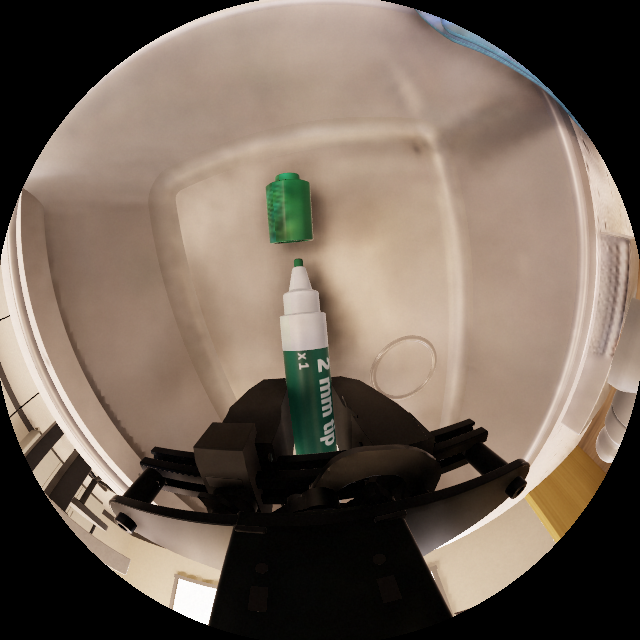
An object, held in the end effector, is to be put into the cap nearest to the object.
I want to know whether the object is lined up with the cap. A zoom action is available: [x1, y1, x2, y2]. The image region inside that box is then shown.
[240, 190, 380, 330]
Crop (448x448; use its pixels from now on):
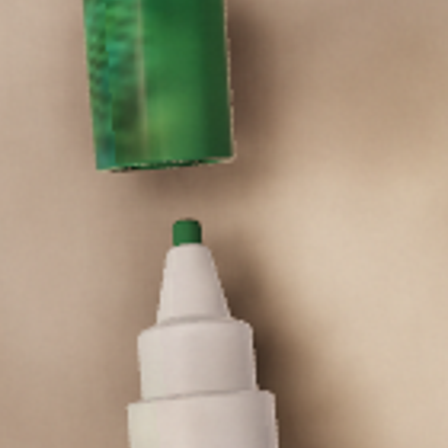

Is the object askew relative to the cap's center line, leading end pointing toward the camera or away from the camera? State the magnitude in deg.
Away, 19°

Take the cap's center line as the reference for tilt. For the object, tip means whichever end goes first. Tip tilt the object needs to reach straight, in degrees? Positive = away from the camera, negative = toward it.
-19°

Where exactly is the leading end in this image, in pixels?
x=186, y=221

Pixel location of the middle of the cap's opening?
x=165, y=165

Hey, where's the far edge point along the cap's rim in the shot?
x=166, y=168

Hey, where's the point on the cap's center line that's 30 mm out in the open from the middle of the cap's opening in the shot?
x=187, y=401

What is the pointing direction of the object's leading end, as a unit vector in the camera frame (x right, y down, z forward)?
[-0.09, -1.00, 0.03]

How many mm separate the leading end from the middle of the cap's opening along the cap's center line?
7.1 mm

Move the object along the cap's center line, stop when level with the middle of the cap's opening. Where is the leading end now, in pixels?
x=181, y=164

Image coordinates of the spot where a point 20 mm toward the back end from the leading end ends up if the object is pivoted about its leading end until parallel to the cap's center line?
x=199, y=378
